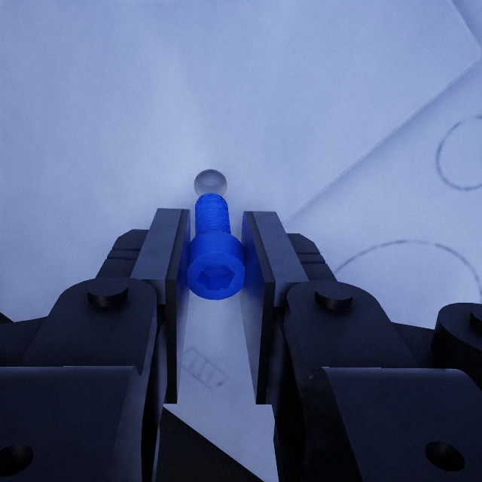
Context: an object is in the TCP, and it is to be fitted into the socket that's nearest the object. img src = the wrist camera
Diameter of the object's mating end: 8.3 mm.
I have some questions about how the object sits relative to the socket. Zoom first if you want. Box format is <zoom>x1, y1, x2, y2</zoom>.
<zoom>150, 140, 300, 290</zoom>
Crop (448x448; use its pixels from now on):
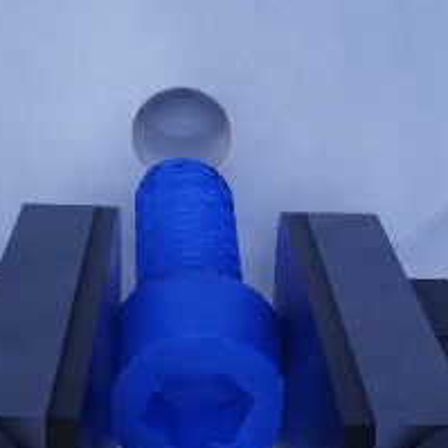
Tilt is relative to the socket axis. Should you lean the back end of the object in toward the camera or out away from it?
toward
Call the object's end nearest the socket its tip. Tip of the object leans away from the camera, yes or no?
No
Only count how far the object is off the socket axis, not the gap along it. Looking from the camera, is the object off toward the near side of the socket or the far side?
Far side
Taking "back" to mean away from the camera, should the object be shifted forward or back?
forward
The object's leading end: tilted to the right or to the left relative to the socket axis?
Left
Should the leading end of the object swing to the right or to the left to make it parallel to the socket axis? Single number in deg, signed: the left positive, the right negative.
-3
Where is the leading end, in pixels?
[184, 199]
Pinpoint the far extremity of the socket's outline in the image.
[180, 182]
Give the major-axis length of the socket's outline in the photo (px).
97
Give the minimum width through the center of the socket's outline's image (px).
93
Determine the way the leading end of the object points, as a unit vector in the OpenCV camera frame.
[-0.09, -0.58, 0.81]
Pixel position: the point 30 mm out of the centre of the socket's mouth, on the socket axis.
[178, 262]
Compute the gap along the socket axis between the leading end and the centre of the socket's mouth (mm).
11.1
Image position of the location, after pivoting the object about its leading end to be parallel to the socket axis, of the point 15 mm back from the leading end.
[182, 267]
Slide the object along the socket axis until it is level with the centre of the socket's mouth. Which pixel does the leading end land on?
[185, 157]
